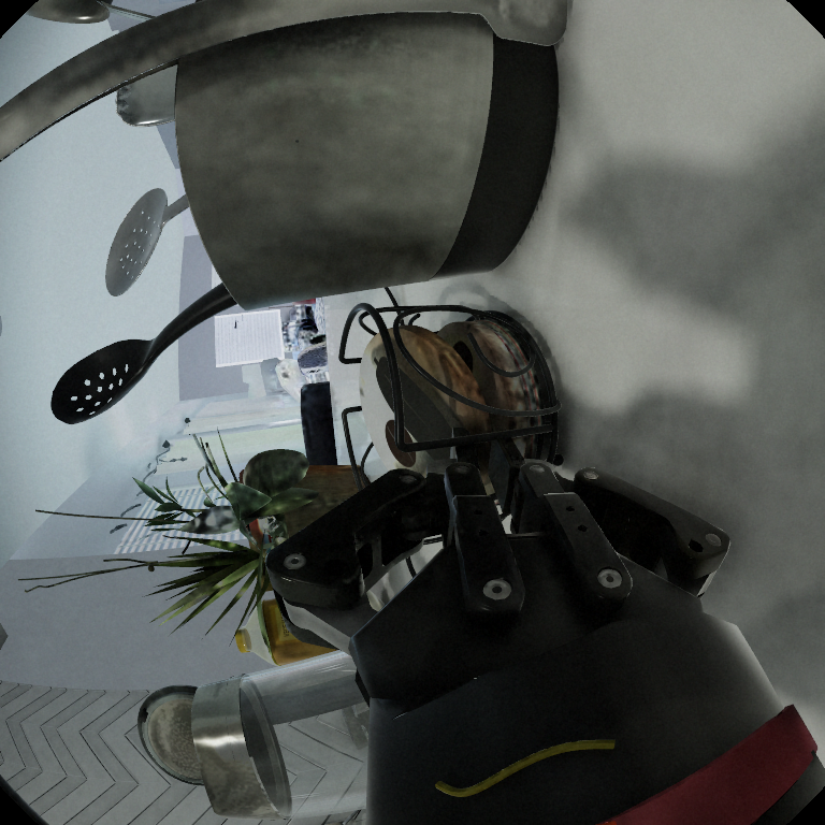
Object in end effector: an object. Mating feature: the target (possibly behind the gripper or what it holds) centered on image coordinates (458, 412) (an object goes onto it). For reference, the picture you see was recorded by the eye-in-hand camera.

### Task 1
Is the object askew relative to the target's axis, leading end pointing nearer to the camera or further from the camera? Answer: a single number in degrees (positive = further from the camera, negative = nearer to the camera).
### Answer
12.5
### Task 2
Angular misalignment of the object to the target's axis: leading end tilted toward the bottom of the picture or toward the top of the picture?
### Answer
up
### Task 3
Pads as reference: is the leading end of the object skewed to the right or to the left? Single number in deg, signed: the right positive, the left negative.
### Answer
51.8
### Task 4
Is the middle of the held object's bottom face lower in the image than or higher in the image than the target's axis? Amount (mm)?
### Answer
0.3 mm higher
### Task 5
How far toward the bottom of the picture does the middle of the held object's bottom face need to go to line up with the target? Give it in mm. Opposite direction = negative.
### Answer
0.3
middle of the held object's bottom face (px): (422, 417)
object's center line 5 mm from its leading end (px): (415, 420)
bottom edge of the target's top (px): (470, 500)
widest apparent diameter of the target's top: 181 px
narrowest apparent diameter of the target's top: 86 px
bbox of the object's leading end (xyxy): [371, 324, 493, 501]
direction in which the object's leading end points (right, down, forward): [0.78, -0.31, 0.54]
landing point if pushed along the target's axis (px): (457, 412)
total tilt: 17.0°
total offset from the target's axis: 0.9 mm
